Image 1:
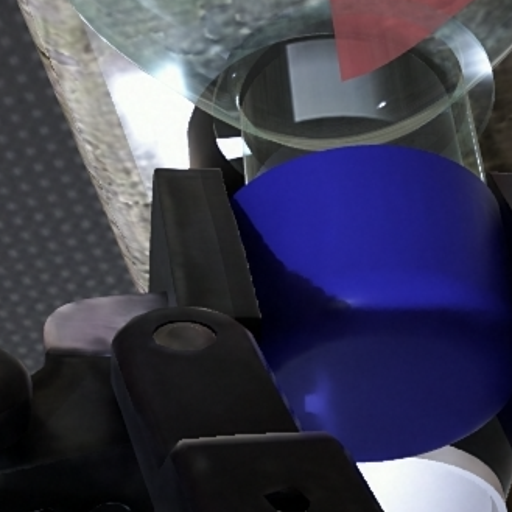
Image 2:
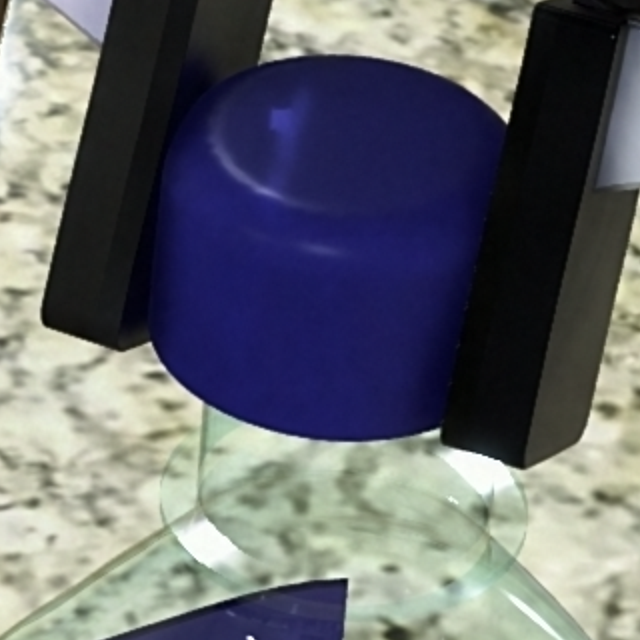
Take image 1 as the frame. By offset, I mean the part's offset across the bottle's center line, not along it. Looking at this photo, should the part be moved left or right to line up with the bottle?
It should be moved right.
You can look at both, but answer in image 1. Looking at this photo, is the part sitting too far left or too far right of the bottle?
It's sitting too far left.
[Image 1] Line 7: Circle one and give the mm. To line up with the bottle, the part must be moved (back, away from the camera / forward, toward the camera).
Forward, toward the camera, 1.7 mm
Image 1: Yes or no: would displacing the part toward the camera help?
Yes
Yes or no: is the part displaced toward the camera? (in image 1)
No
